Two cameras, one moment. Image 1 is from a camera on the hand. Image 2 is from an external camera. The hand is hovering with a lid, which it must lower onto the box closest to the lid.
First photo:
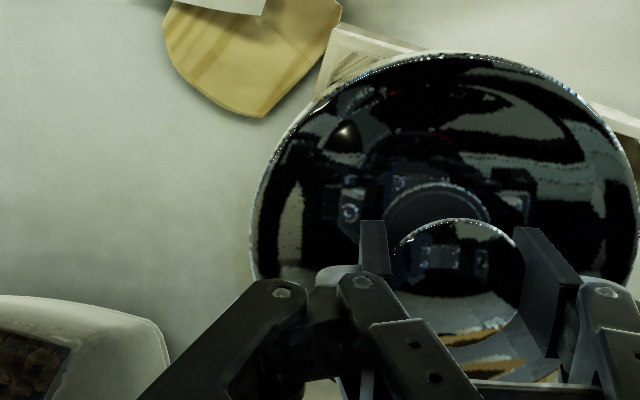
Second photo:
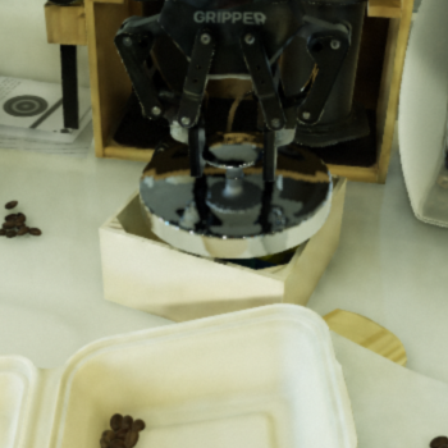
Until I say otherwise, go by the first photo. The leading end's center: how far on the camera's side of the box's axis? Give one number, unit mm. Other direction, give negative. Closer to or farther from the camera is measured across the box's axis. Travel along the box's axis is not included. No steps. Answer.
13.1
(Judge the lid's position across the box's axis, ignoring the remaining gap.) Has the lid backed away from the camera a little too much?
No
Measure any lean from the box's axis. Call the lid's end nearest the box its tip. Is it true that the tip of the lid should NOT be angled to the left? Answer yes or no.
yes
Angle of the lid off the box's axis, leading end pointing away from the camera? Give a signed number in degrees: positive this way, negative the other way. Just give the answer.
0.2
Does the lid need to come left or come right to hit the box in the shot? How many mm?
Right, 1.7 mm
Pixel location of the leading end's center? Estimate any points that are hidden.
(432, 233)
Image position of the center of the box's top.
(442, 250)
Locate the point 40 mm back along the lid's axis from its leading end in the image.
(453, 287)
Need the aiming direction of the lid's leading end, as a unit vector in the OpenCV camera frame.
[0.05, -0.33, 0.94]
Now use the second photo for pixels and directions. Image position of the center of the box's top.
(227, 201)
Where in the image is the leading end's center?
(234, 199)
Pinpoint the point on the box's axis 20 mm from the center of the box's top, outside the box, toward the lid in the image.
(228, 177)
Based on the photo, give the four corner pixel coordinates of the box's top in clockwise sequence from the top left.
(182, 139), (347, 177), (286, 283), (98, 228)
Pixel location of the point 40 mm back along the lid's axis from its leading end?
(233, 148)
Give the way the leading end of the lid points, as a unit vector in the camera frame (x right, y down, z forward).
[0.07, 0.82, 0.57]
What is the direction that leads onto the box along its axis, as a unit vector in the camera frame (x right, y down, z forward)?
[0.02, 0.82, 0.57]
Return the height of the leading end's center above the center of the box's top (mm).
10.7 mm
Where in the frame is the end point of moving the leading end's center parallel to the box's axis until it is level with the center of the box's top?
(234, 212)
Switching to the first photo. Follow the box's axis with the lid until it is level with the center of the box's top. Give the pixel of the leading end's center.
(429, 221)
